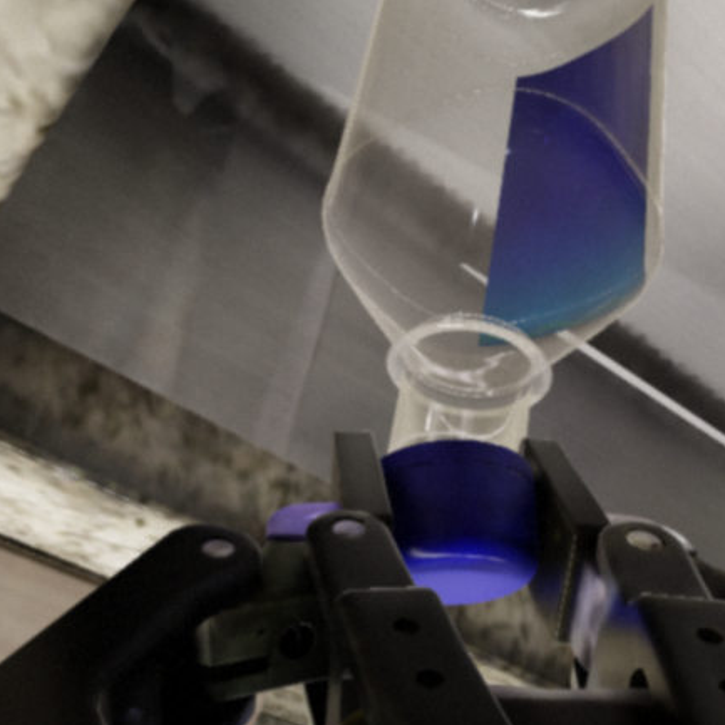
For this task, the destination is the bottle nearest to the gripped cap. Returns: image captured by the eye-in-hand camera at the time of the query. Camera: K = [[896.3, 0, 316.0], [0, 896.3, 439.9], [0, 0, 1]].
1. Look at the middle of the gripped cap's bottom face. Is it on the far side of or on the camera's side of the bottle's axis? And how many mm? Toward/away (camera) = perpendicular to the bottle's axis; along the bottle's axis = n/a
Camera's side, 3.3 mm
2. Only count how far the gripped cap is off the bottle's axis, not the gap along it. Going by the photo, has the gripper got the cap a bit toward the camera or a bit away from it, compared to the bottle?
A bit toward the camera, 3.3 mm.
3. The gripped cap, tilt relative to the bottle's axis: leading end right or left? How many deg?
Left, 10.8°
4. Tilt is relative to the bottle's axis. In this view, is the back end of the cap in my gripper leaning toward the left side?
No
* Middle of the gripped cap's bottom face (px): [448, 478]
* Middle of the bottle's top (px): [454, 464]
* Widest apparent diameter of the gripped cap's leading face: 166 px
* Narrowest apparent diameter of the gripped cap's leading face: 74 px
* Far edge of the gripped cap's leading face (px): [443, 513]
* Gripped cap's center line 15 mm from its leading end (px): [452, 555]
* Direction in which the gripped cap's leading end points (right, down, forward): [0.01, -0.87, 0.49]
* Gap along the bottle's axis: 4.9 mm
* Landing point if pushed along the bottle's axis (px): [451, 455]
